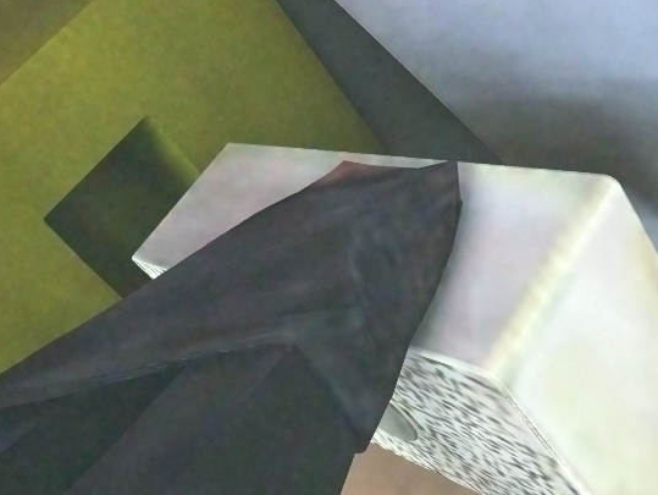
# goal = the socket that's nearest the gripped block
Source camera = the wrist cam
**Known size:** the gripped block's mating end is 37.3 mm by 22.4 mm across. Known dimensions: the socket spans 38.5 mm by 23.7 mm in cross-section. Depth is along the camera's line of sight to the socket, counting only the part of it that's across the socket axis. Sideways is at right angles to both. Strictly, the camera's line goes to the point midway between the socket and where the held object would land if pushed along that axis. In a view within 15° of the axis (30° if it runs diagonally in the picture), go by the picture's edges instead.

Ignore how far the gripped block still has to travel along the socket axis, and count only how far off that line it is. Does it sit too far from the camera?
Yes.
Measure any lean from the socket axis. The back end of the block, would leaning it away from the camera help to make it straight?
Yes
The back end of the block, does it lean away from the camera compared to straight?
No
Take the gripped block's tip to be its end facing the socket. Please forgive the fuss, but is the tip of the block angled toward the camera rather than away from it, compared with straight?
No
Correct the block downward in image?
Yes
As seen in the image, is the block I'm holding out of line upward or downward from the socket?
upward
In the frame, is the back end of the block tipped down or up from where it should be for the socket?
up
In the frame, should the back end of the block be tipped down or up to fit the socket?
down
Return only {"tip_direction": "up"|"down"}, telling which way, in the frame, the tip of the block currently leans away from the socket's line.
{"tip_direction": "down"}
